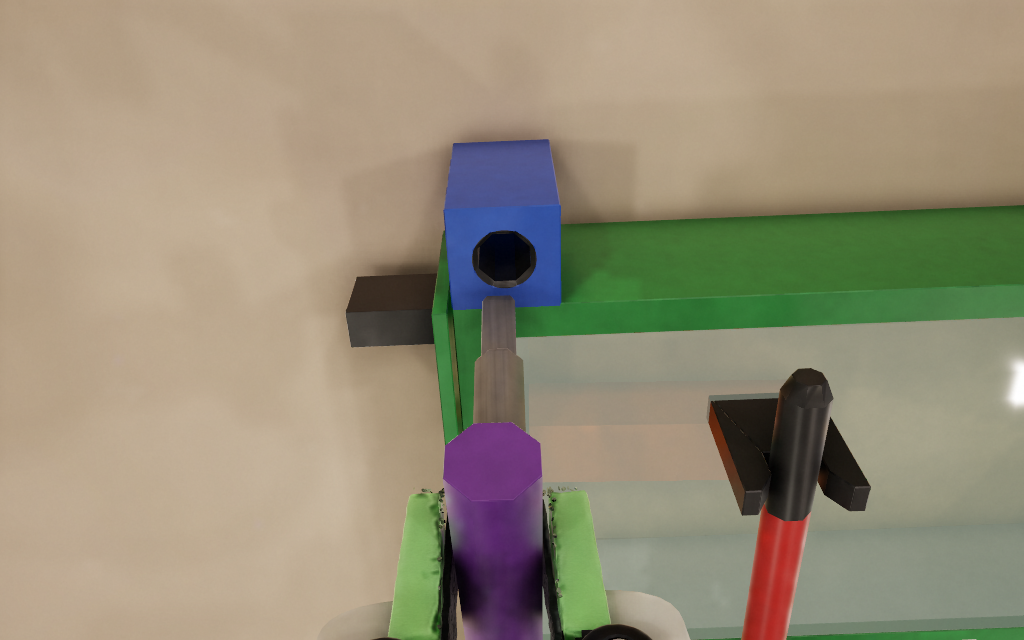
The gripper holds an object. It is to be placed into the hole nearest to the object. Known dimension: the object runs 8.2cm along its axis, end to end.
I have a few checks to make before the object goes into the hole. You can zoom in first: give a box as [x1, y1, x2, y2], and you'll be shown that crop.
[410, 190, 650, 430]
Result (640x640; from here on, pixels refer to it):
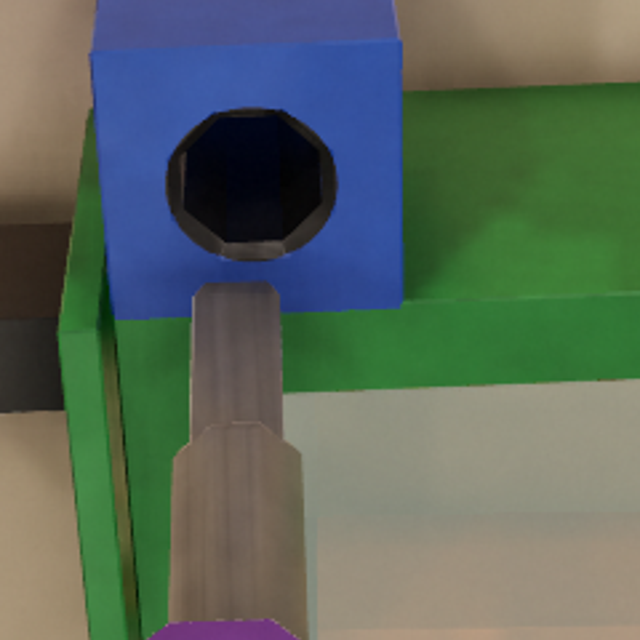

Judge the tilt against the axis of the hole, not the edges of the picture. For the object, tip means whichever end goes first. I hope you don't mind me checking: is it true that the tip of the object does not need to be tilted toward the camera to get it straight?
Yes

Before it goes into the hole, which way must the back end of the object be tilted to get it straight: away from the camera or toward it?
The back end must be tilted 12° toward the camera.

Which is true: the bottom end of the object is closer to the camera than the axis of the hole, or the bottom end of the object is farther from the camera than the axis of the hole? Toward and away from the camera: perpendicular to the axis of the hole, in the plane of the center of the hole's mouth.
Farther

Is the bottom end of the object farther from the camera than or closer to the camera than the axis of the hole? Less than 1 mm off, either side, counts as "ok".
Farther

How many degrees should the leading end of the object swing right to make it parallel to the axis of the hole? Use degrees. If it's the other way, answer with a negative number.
0

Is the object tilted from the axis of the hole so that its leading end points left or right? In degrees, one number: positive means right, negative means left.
0

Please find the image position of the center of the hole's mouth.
(251, 186)

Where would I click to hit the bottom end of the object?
(237, 304)

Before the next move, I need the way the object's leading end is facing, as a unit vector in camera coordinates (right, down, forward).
[-0.02, -0.68, 0.74]

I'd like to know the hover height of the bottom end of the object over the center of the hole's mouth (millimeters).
4

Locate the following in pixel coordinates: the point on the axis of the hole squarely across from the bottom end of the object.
(252, 208)

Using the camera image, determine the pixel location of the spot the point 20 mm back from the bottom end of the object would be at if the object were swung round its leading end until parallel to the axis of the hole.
(237, 421)
